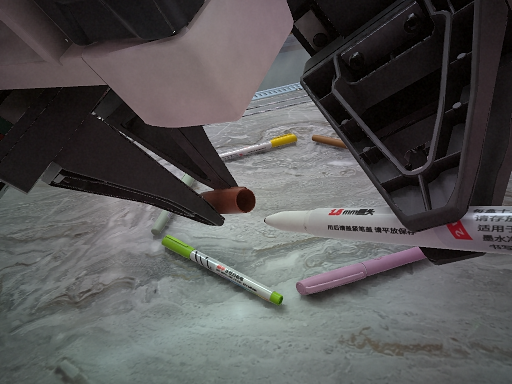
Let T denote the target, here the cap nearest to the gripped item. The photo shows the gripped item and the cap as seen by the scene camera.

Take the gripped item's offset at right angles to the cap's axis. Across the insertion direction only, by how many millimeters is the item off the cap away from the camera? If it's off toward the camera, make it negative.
+5 mm

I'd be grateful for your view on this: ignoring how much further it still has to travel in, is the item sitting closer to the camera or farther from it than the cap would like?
farther

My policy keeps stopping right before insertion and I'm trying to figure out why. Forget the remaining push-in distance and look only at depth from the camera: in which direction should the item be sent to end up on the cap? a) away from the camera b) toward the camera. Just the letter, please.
b

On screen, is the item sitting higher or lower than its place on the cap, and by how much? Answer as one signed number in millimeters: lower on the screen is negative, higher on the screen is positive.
-9 mm

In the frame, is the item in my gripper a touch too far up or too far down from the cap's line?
down
